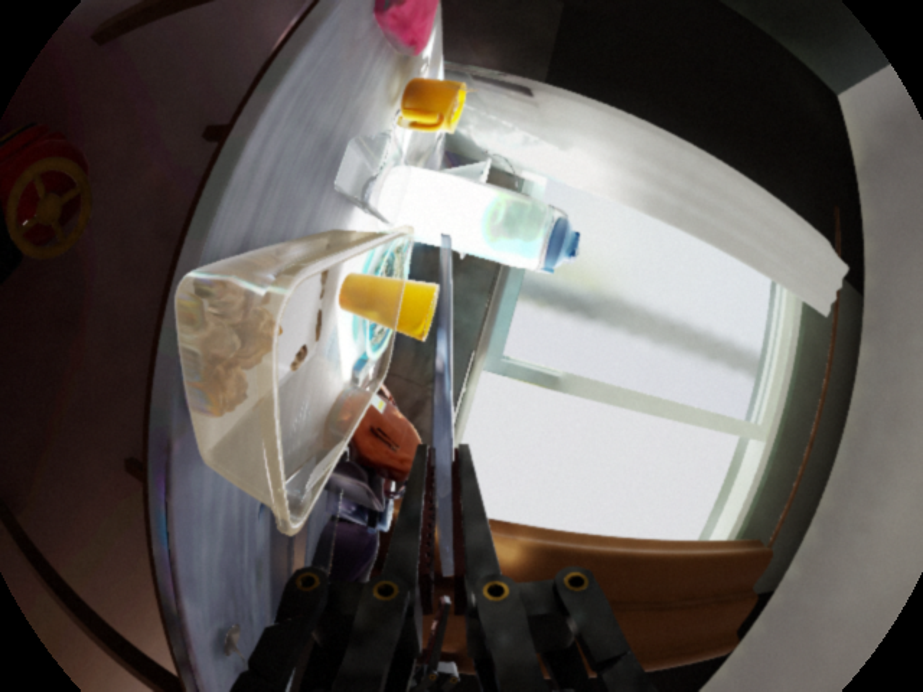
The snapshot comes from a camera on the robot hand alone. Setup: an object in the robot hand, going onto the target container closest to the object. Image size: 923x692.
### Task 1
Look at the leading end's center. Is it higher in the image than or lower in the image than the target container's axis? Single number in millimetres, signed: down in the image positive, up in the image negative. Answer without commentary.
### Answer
+13.2

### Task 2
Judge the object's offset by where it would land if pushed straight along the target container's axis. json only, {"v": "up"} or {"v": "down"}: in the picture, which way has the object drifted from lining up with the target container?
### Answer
{"v": "down"}

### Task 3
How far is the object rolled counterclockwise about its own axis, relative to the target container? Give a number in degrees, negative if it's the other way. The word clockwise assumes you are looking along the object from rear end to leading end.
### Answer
+14

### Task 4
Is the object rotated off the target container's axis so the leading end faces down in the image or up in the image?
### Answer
down

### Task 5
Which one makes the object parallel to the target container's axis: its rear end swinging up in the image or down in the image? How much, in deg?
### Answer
16 deg down

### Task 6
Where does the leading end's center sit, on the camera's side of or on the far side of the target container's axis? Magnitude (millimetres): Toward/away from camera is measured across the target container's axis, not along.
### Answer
Unclear from this view: probably between 12.0 mm to the camera's side and 7.0 mm to the far side. I'd look again from closer, or from another side.

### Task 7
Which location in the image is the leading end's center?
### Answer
(439, 391)

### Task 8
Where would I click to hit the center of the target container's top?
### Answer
(360, 352)

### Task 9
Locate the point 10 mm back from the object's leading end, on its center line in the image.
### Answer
(452, 391)

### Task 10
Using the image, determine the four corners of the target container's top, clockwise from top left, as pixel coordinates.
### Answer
(271, 279), (418, 223), (388, 373), (290, 551)

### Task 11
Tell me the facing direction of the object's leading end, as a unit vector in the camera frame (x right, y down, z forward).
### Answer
[-1.00, 0.01, -0.04]

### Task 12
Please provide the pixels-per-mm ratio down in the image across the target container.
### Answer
1.3

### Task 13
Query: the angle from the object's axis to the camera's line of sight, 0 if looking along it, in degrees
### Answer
88

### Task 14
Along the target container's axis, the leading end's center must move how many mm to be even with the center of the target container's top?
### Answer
68.3 mm

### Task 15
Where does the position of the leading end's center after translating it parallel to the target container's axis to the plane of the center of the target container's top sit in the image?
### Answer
(356, 368)

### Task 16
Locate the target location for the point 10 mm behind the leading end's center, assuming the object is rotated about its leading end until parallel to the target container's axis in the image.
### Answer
(451, 395)
